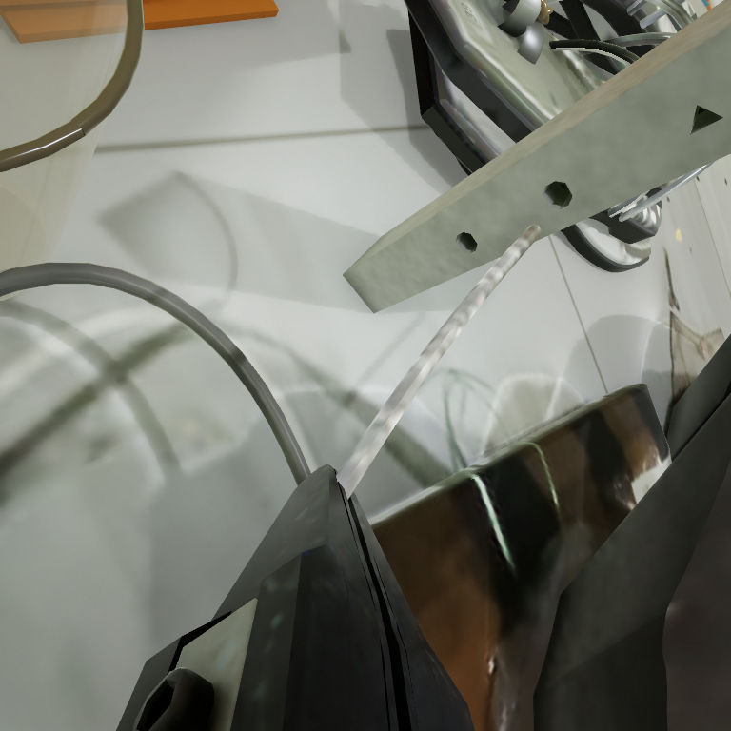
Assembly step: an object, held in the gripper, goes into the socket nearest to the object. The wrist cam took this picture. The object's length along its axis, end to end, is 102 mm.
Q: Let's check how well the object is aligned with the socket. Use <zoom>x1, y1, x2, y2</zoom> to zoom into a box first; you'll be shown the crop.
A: <zoom>460, 180, 600, 320</zoom>
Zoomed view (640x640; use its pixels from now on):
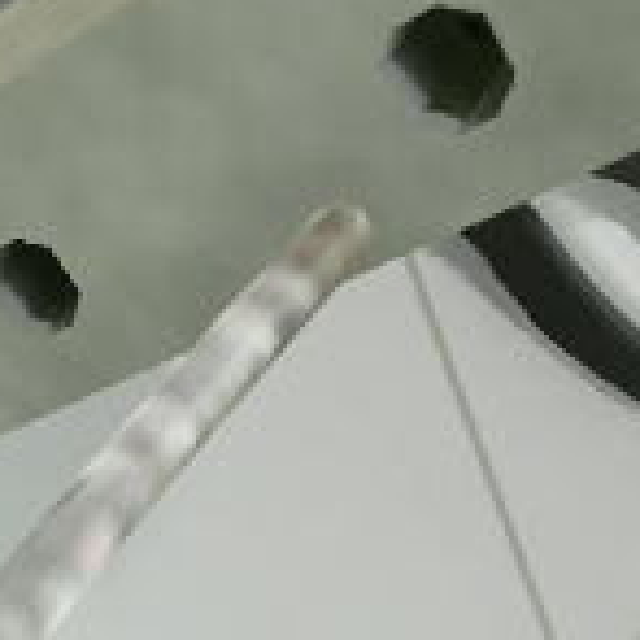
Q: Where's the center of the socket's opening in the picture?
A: x=446, y=71
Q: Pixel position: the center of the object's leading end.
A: x=342, y=230
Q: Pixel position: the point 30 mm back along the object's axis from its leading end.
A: x=126, y=533
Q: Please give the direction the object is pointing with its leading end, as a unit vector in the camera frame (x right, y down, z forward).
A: [0.56, -0.67, 0.49]
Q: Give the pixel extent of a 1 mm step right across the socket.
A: 17.3
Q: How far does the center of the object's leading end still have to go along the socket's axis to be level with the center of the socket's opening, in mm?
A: 13 mm
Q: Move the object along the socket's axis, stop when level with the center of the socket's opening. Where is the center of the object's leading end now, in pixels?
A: x=415, y=121
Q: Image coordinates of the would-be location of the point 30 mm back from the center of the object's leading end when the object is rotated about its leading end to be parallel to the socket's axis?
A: x=140, y=534
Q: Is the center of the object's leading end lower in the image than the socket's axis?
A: Yes
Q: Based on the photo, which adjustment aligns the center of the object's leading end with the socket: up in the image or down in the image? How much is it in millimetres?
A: Up, 4 mm
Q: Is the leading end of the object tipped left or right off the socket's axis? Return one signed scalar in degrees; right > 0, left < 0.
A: +1
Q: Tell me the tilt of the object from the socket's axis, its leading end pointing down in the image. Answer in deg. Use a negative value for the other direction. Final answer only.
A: -1
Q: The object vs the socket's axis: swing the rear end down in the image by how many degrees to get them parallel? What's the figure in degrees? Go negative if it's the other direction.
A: -1
